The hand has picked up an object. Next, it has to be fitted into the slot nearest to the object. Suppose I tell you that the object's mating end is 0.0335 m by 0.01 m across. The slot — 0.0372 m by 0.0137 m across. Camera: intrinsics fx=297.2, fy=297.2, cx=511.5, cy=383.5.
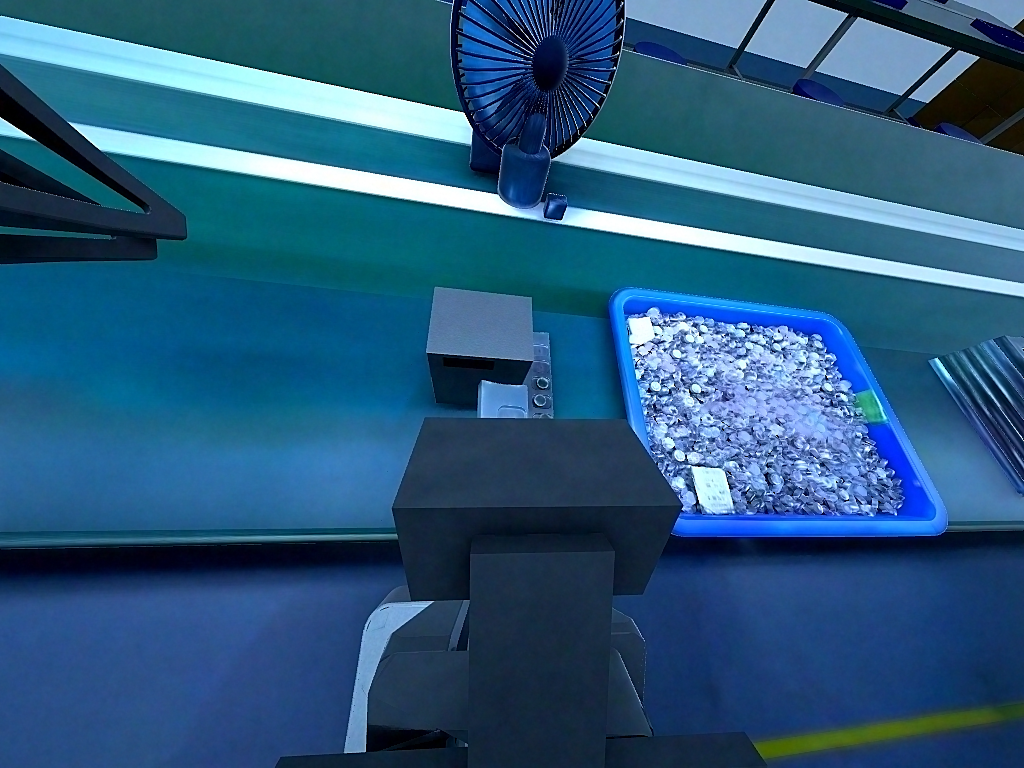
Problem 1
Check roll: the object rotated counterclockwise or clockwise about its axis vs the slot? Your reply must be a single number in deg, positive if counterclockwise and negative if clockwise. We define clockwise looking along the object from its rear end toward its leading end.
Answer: -9
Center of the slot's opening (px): (469,363)
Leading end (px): (502,385)
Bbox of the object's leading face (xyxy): [478, 379, 527, 390]
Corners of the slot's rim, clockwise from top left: (442,357), (495,361), (493,369), (443,366)
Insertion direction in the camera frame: [0.00, -0.91, 0.41]
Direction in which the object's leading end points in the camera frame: [-0.01, -0.92, 0.40]
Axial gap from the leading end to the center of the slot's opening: 16.5 mm
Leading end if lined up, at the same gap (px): (467,384)
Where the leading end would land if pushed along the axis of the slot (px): (503,364)
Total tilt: 1°
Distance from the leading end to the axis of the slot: 24.8 mm
